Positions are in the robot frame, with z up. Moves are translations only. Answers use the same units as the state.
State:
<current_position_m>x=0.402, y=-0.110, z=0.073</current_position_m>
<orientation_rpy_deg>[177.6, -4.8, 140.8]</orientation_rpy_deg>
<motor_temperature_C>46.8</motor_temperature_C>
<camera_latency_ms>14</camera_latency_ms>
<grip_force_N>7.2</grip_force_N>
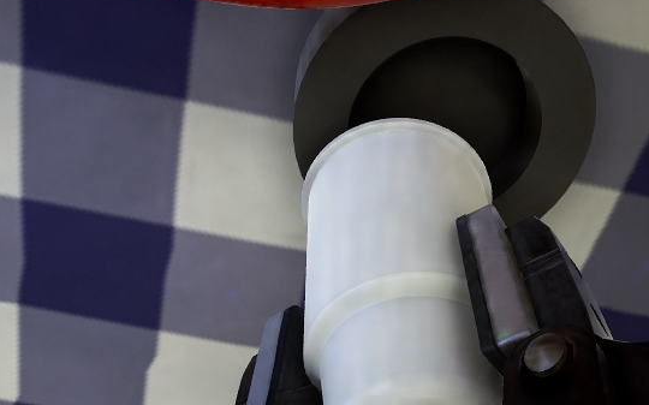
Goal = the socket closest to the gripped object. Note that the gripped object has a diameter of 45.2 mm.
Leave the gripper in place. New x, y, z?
x=0.402, y=-0.110, z=0.073
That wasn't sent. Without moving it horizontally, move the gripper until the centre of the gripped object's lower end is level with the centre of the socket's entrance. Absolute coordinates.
x=0.402, y=-0.110, z=0.069
